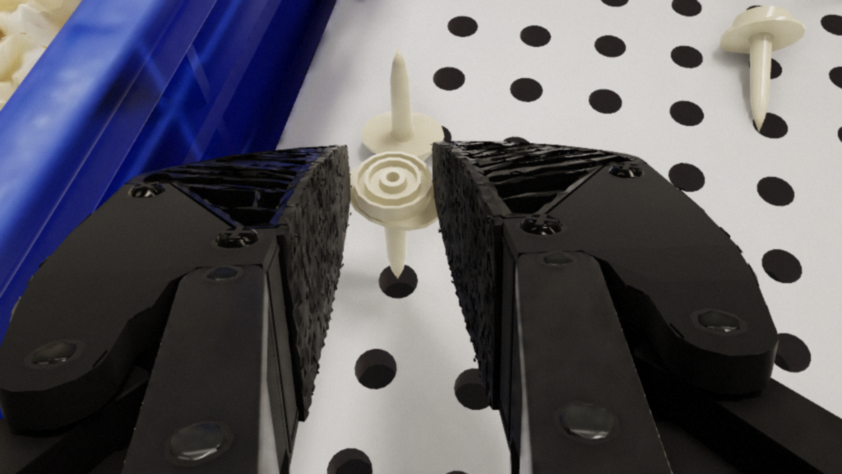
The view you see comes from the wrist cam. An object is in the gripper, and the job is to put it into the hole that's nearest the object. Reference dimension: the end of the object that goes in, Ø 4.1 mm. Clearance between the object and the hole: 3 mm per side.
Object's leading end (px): (397, 279)
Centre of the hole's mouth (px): (398, 280)
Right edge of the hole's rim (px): (417, 279)
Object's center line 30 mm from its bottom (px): (394, 203)
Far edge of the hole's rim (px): (396, 263)
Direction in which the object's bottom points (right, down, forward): [0.00, 0.62, 0.79]
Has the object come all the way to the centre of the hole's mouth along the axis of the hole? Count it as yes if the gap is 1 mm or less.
Yes
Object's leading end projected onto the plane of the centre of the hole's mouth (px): (397, 280)
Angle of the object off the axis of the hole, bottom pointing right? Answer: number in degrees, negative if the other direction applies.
-1.3
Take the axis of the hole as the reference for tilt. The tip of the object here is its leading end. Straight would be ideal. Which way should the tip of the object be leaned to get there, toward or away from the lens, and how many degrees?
Away from the lens, 7.1°
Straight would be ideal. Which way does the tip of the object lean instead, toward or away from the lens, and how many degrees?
Toward the lens, 7.1°
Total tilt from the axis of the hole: 7.2°
